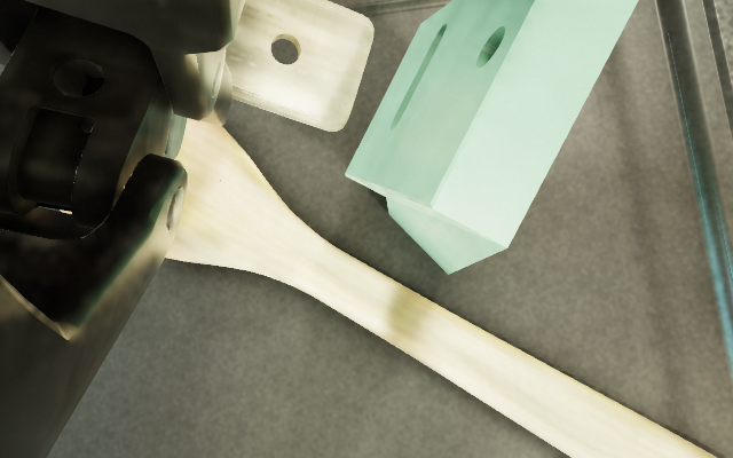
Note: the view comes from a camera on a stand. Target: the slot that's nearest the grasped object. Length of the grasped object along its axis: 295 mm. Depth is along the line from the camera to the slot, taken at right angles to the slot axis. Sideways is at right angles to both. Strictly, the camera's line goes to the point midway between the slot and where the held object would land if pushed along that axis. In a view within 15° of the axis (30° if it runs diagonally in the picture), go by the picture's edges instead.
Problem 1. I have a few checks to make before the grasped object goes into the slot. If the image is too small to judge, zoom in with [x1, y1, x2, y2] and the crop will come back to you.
[140, 0, 440, 300]
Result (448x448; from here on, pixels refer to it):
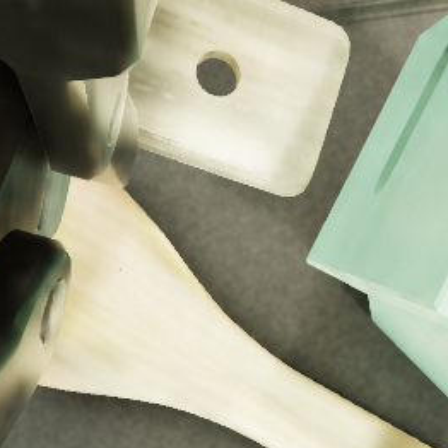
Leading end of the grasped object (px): (328,118)
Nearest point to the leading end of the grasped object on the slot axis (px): (348,75)
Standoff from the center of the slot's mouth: 12.2 mm
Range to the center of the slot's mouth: 12.7 cm
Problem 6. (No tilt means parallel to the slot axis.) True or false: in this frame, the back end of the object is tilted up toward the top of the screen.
False
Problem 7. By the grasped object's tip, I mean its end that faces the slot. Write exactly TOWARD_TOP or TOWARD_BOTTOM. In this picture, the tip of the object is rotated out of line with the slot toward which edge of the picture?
TOWARD_TOP
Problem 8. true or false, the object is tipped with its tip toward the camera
false
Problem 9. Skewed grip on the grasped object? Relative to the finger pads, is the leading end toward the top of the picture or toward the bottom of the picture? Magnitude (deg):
Down, 1°
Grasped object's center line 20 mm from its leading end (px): (202,70)
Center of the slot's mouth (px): (415,115)
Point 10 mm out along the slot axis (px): (361,83)
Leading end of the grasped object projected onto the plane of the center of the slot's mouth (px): (395,157)
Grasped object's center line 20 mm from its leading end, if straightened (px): (209,50)
